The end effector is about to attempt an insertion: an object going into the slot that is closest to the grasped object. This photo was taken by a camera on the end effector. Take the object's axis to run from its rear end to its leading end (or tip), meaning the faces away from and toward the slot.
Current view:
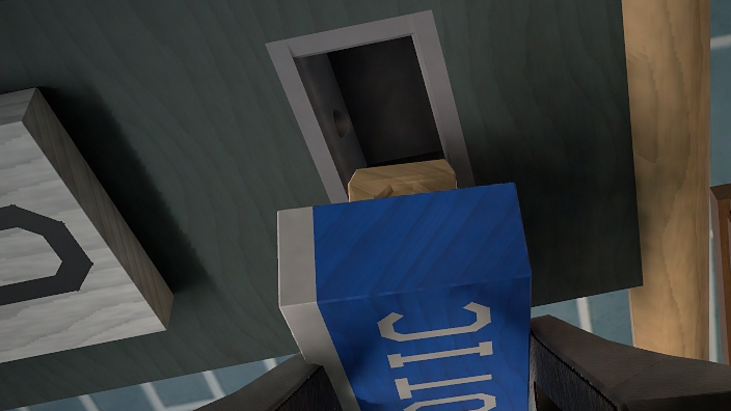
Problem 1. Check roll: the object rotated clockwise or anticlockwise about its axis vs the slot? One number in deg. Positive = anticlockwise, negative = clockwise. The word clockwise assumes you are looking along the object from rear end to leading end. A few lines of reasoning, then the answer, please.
Across its leading end, its midline runs from [368, 228] to [454, 218]
Matched to the slot, that would run from [370, 231] to [453, 215]
So it's rolled about 7° clockwise
Answer: -7
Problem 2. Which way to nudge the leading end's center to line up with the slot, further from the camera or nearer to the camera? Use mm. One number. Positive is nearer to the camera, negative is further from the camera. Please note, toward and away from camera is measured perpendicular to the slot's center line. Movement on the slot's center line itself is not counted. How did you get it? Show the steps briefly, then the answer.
Leading end at [411, 223], slot at [387, 145]
Gap along the axis ≈ 7.4 mm
Pushed straight in, it lands at [410, 198]
Its miss has a component of 53.4 px further from the camera
Scale that way ≈ 4.13 px/mm
Offset = 53.4 / 4.13 = 12.9 mm
Answer: 12.9
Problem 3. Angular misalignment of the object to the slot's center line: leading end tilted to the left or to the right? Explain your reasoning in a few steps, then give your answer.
Leading end at [411, 223]
30 mm back along its center line: [427, 366]
If it were straight, that would be at [419, 344]
The difference has a component of 7.2 px to the right
At about 5.93 px/mm, that's 7.2 / 5.93 = 1.2 mm
Its rear end leans asin(1.2 / 30) = 2° that way, so its leading end points to the left
Answer: left
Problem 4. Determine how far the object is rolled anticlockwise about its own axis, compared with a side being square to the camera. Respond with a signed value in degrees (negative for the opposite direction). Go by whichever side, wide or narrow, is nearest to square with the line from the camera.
3
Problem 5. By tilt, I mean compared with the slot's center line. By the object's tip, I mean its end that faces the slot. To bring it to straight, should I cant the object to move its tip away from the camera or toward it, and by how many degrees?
Tip away from the camera, 13°
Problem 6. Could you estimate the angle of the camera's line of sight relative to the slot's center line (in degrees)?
37 degrees
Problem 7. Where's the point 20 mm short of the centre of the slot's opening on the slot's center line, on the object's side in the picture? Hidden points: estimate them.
[390, 217]
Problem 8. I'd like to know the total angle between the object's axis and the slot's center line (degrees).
14 degrees
